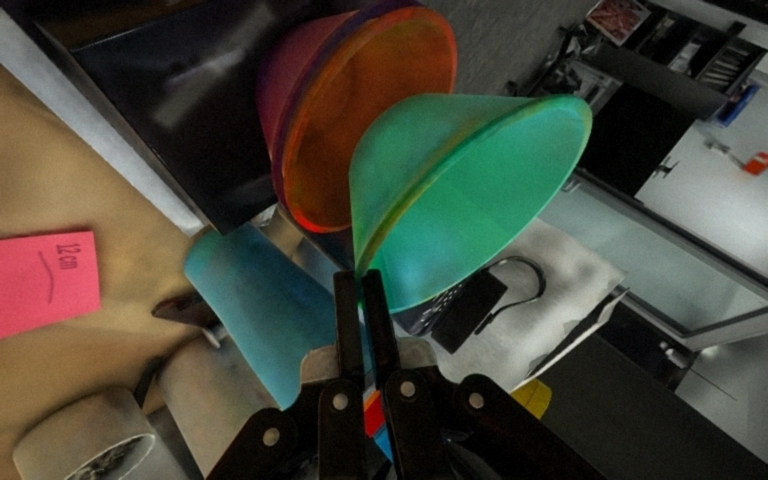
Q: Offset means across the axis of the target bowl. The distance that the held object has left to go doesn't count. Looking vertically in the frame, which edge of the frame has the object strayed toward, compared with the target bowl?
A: The top edge

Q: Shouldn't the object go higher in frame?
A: No

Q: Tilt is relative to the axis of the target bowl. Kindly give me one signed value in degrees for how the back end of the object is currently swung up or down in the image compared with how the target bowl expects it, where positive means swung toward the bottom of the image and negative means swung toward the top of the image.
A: +9°

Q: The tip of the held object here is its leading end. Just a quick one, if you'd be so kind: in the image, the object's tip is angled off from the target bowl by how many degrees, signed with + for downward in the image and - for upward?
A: -9°

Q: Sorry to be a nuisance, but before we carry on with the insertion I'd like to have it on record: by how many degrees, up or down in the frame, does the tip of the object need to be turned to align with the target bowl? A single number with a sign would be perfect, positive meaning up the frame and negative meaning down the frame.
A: -9°

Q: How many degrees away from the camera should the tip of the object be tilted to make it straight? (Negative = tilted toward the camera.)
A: -11°

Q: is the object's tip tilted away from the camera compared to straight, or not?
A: yes
